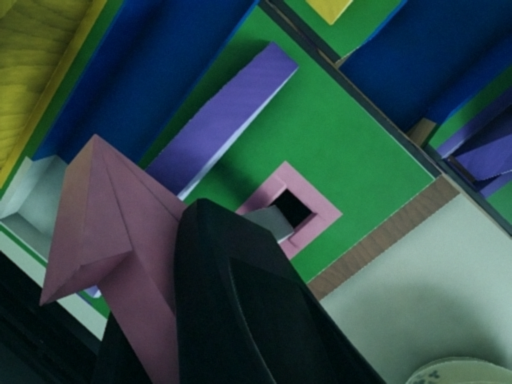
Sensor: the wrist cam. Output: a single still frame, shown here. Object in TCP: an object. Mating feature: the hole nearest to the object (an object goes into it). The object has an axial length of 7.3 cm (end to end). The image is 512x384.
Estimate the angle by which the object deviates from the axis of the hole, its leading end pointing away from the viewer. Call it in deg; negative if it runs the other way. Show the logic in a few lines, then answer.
Leading end at (277, 225)
50 mm back along its center line: (184, 266)
If it were straight, that would be at (238, 340)
The difference has a component of 41.0 px toward the viewer
At about 4.45 px/mm, that's 41.0 / 4.45 = 9.2 mm
Its back end leans asin(9.2 / 50) = 11° that way, so its leading end points away from the viewer
Final answer: 11
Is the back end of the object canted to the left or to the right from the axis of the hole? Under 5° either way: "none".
Left
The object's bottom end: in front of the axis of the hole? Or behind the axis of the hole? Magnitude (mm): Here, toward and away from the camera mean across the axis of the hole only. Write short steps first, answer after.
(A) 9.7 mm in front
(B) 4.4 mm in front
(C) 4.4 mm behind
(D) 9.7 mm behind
Leading end at (277, 225), hole at (287, 213)
Gap along the axis ≈ 1.7 mm
Pushed straight in, it lands at (277, 223)
Its miss has a component of 12.7 px away from the viewer
Scale that way ≈ 2.89 px/mm
Offset = 12.7 / 2.89 = 4.4 mm
Final answer: C
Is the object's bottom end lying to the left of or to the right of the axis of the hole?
Left
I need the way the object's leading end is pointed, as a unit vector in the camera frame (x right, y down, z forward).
[0.39, -0.06, 0.92]
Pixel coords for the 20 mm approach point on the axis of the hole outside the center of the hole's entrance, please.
(278, 242)
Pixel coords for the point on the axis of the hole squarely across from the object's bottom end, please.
(286, 215)
